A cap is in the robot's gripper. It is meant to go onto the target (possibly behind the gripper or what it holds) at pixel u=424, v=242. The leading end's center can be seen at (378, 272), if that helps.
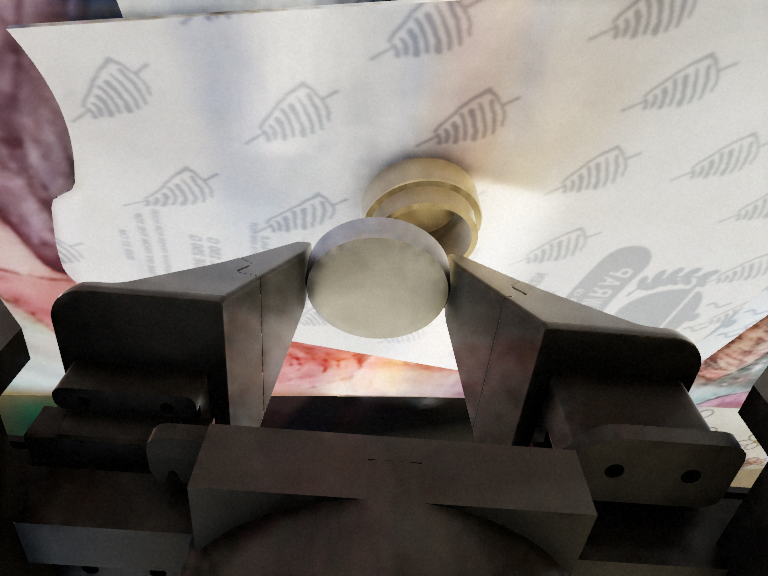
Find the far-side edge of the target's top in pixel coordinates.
(427, 277)

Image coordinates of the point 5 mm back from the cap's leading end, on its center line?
(377, 284)

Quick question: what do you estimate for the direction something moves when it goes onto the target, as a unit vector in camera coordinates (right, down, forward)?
[-0.07, -0.77, 0.63]

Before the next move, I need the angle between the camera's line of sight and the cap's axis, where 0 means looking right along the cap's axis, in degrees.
43

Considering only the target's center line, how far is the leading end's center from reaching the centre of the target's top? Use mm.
19 mm

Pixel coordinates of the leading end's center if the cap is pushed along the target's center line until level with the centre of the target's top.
(374, 224)

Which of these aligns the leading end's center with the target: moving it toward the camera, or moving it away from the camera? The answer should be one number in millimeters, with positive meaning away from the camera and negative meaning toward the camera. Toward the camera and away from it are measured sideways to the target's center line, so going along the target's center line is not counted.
10

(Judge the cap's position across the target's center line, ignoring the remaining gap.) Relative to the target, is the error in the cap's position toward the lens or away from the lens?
Toward the lens

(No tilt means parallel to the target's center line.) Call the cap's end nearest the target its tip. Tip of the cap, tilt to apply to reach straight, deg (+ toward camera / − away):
7°

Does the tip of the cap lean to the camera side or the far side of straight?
It leans to the far side, by 7°.
